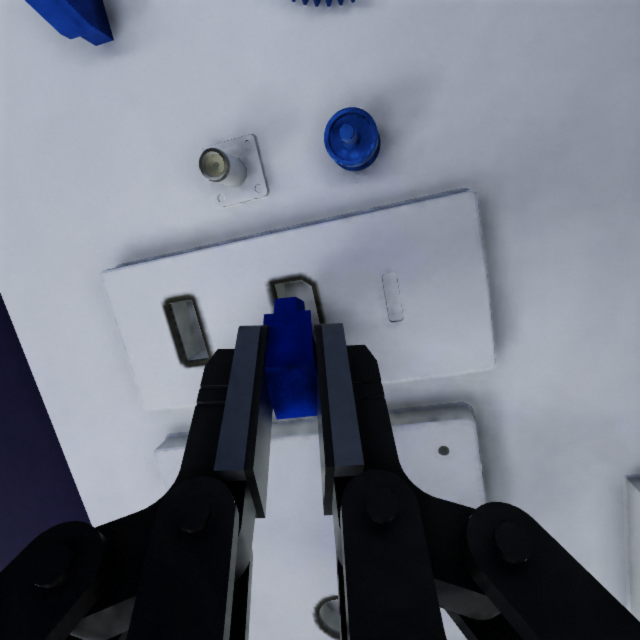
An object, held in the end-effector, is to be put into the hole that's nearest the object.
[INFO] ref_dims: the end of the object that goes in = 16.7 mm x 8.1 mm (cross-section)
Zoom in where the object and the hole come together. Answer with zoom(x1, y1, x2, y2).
zoom(200, 200, 420, 420)
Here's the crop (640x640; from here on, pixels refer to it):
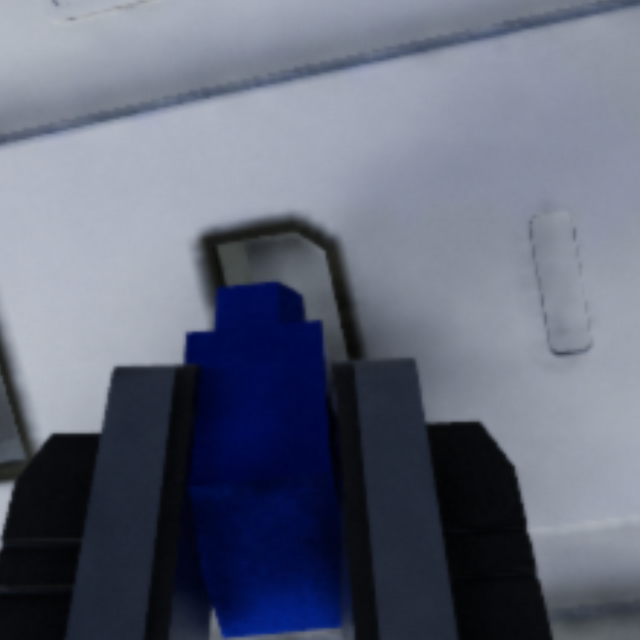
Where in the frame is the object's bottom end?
[270, 346]
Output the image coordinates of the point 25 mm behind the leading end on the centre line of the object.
[274, 555]
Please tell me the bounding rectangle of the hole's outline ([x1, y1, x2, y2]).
[214, 234, 353, 424]
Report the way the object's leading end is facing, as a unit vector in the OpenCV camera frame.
[-0.06, -0.68, 0.73]
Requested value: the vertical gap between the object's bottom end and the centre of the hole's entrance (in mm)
6.8 mm
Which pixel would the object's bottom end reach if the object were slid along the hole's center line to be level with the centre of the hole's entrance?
[286, 330]
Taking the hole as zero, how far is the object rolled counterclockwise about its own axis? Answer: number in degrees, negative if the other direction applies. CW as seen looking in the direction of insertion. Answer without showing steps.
-8
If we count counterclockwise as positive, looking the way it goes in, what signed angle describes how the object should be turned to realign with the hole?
8°
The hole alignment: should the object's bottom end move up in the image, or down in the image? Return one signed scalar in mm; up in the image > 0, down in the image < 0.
0.0
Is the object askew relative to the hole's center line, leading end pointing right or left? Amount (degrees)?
Left, 12°
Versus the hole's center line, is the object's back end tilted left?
No
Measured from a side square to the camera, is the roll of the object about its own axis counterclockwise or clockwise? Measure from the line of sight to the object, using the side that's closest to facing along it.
Counterclockwise
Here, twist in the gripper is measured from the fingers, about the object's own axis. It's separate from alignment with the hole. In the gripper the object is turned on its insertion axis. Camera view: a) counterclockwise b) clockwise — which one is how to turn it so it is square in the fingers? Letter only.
b
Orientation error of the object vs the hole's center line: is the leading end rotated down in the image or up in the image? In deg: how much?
Up, 28°
